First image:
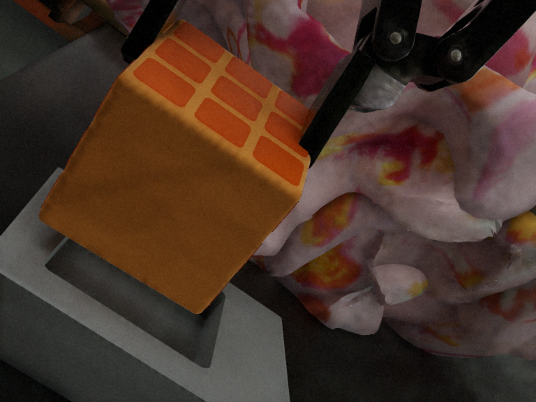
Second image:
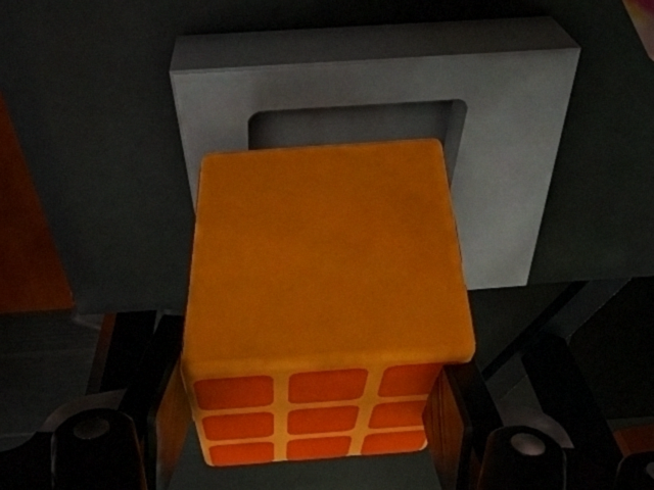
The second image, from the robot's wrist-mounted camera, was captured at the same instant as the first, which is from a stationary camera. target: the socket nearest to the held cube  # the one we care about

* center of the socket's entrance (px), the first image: [146, 281]
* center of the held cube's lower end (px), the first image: [146, 224]
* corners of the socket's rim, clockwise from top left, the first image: [85, 198], [224, 292], [219, 378], [42, 266]
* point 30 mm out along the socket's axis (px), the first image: [200, 212]
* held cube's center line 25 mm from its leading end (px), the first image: [187, 172]
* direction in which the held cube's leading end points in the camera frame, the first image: [-0.58, 0.65, 0.48]
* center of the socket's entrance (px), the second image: [350, 194]
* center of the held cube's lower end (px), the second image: [316, 214]
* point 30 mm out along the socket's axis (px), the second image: [364, 262]
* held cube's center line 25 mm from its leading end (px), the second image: [322, 294]
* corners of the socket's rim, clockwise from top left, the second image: [232, 112], [466, 98], [446, 261], [252, 275]
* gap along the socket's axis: 14.6 mm
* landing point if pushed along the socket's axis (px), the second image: [312, 183]
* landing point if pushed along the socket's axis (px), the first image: [121, 257]
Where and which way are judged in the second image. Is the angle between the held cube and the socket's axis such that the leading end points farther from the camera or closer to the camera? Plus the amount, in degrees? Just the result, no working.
14.4 degrees closer
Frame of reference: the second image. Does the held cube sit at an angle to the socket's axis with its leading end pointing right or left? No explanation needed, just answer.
right
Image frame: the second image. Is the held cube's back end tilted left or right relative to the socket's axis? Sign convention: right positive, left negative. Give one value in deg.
-3.2
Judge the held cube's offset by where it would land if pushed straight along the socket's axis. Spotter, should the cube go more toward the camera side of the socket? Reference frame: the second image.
No
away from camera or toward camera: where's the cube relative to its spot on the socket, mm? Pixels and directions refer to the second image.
toward camera, 6.0 mm
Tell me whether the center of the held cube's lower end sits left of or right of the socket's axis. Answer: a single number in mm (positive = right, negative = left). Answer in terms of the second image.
-10.1
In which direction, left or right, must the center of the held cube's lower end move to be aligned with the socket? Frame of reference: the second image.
right
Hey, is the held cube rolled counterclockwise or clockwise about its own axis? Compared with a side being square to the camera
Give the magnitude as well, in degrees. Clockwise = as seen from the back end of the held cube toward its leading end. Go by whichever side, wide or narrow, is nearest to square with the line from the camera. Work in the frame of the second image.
0.7 degrees clockwise
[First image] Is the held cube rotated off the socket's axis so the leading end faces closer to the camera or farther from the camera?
farther
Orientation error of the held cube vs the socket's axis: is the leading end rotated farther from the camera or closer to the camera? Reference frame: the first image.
farther
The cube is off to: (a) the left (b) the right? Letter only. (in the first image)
a
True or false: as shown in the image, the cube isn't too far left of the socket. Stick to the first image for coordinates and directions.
False
